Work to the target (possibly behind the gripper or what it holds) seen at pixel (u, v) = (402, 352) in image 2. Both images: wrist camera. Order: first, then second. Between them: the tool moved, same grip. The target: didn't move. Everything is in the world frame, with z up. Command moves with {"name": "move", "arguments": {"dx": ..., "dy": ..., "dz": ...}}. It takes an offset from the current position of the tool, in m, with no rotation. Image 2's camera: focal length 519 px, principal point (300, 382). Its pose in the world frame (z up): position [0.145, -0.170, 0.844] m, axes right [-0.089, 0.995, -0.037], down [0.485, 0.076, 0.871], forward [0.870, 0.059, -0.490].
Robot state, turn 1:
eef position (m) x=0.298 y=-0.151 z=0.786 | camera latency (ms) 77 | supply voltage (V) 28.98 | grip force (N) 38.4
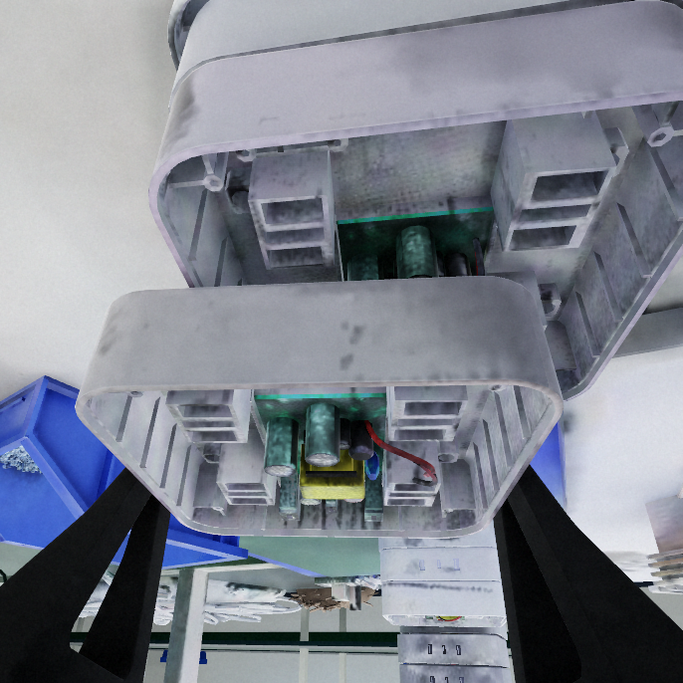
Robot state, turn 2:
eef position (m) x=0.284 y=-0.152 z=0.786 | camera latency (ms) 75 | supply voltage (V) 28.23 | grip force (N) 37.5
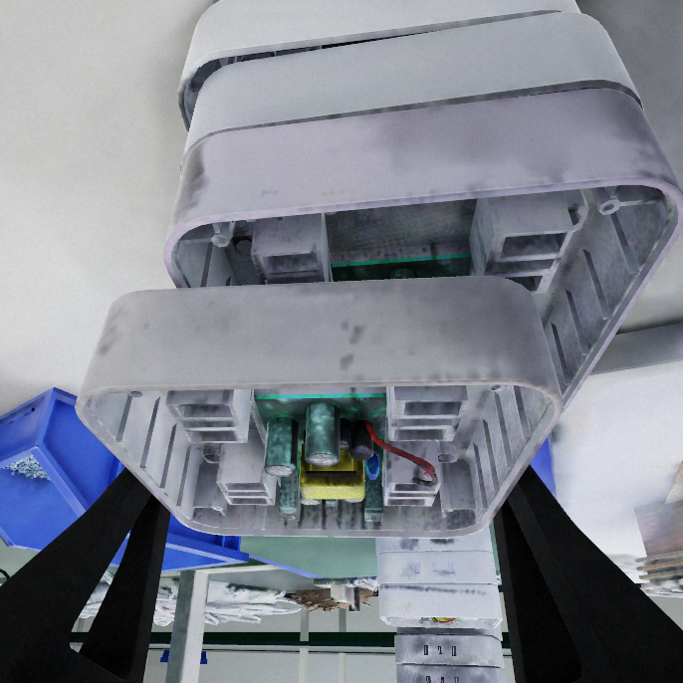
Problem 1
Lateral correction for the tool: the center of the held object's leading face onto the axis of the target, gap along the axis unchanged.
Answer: {"name": "move", "arguments": {"dx": -0.022, "dy": 0.017, "dz": 0.000}}
